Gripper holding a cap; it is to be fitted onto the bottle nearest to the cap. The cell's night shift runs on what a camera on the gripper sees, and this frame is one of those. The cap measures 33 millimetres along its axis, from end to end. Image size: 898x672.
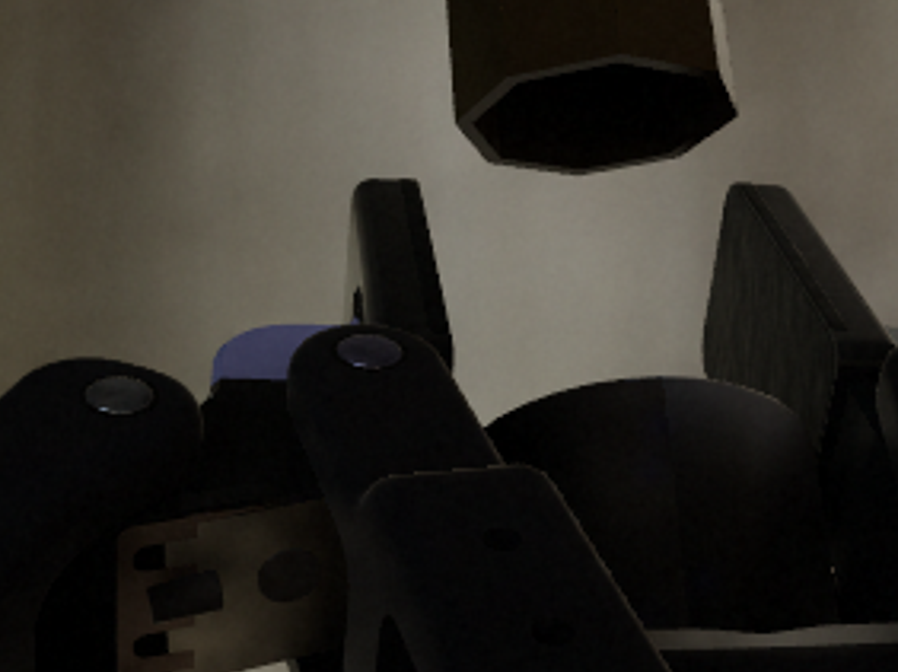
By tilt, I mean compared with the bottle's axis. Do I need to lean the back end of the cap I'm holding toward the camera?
No.
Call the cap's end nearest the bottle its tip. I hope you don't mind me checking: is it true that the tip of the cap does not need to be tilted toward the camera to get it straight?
No
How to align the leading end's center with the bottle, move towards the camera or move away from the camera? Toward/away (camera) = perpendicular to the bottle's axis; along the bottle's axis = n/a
towards
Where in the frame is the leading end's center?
[631, 458]
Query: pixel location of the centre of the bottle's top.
[599, 120]
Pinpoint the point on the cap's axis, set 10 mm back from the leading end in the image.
[641, 565]
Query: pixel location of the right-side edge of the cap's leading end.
[810, 437]
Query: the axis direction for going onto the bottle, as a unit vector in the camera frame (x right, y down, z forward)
[-0.02, -0.91, 0.42]
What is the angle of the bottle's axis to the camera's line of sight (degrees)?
66
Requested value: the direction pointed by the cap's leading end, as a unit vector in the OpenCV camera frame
[0.02, -0.78, 0.63]
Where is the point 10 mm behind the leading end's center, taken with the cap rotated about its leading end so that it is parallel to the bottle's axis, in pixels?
[640, 573]
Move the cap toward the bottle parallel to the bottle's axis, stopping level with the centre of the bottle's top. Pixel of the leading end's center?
[601, 136]
